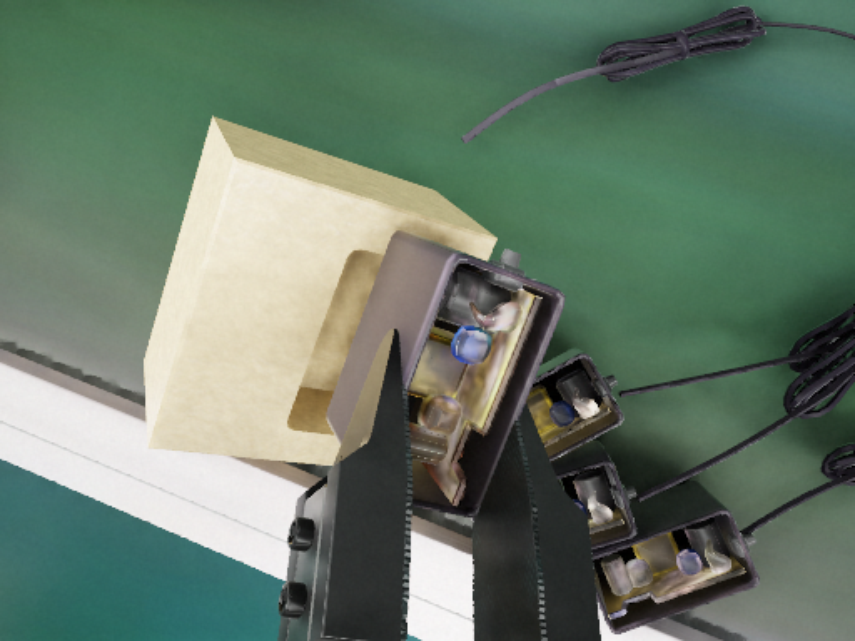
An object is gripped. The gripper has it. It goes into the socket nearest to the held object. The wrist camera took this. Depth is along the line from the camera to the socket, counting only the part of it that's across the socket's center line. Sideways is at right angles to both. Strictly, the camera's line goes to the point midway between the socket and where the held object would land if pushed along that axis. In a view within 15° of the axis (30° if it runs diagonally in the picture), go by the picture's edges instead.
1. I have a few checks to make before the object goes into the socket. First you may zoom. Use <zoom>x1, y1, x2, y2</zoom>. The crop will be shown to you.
<zoom>60, 120, 580, 640</zoom>
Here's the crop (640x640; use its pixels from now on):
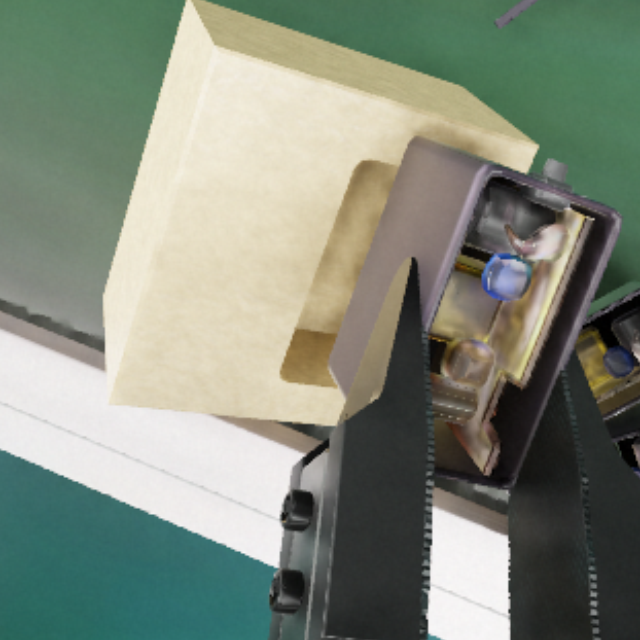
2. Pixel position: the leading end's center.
(425, 270)
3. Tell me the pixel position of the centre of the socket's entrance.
(379, 285)
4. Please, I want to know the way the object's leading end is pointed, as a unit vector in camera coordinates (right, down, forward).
[-0.33, -0.23, 0.92]
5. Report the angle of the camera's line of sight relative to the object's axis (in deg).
23°
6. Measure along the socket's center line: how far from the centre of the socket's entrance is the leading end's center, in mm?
8.6 mm
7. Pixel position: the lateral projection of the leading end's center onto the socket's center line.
(391, 306)
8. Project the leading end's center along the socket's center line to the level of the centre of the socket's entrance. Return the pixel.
(412, 251)
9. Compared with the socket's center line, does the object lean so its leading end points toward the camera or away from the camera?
Away
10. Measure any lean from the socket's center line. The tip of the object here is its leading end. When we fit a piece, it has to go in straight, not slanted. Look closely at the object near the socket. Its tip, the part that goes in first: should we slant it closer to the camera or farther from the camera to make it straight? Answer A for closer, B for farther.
A
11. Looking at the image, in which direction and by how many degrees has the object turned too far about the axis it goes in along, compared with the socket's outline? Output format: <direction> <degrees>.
clockwise 3
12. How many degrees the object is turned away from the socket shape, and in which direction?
3° clockwise
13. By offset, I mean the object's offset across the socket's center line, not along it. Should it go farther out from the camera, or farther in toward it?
Farther out from the camera, 2.7 mm.
